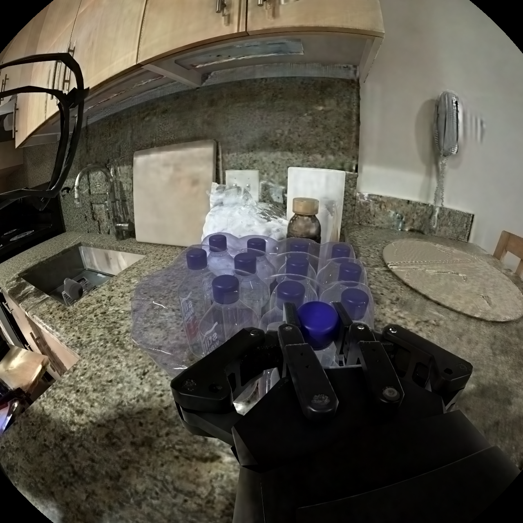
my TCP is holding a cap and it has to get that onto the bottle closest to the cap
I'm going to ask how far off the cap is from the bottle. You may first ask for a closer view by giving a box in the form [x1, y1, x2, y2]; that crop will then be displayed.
[260, 280, 360, 380]
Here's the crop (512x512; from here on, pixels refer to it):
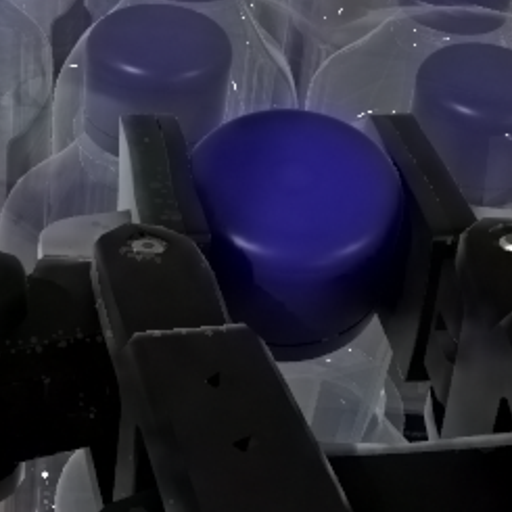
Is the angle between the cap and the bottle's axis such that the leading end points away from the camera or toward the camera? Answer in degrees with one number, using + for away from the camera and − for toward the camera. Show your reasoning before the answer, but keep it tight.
If it were straight, the cap would be seen about 49° from end-on
It's seen about 39° from end-on
Its upper end leans 49 - 39 = 10° toward the camera, so its leading end points away from the camera
Answer: 10
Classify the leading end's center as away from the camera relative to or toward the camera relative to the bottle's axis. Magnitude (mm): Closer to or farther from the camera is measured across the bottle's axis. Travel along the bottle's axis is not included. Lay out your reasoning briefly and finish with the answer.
Leading end at x=277, y=277, bottle at x=317, y=318
Gap along the axis ≈ 4.6 mm
Pushed straight on, it lands at x=272, y=301
Its miss has a component of 8.0 px away from the camera
Scale that way ≈ 4.85 px/mm
Offset = 8.0 / 4.85 = 1.6 mm
Answer: Away, 1.6 mm
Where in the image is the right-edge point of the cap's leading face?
x=381, y=295
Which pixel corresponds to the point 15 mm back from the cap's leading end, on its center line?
x=289, y=204
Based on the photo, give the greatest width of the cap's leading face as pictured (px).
211 px
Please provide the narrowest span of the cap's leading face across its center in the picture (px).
163 px
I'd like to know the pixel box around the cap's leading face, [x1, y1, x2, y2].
[171, 199, 381, 363]
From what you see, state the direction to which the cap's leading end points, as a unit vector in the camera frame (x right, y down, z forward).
[0.05, 0.84, 0.55]
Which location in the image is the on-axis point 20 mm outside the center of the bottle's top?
x=342, y=206
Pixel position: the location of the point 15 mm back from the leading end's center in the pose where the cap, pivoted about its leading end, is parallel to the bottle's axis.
x=293, y=192
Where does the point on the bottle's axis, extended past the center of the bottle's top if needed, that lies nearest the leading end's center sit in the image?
x=323, y=293
